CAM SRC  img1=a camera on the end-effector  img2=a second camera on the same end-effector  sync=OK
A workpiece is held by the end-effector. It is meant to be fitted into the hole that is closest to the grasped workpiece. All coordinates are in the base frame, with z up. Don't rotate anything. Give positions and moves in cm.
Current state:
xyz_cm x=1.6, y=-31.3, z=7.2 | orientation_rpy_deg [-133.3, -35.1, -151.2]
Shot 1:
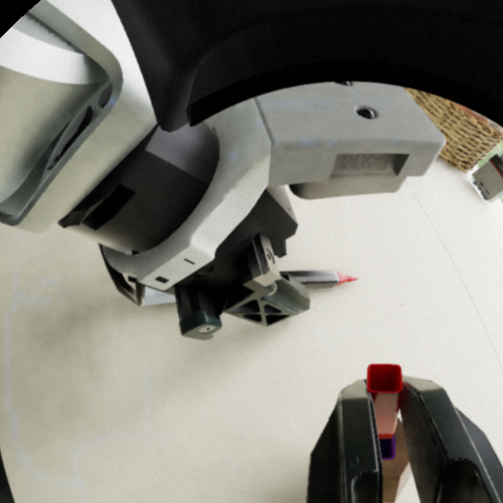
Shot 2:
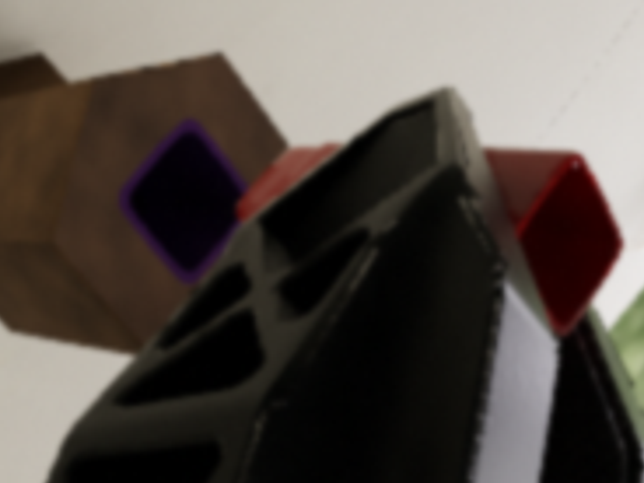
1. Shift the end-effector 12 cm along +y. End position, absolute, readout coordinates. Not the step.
x=1.6, y=-19.3, z=7.2
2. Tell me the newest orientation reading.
[-133.3, -35.1, -151.2]
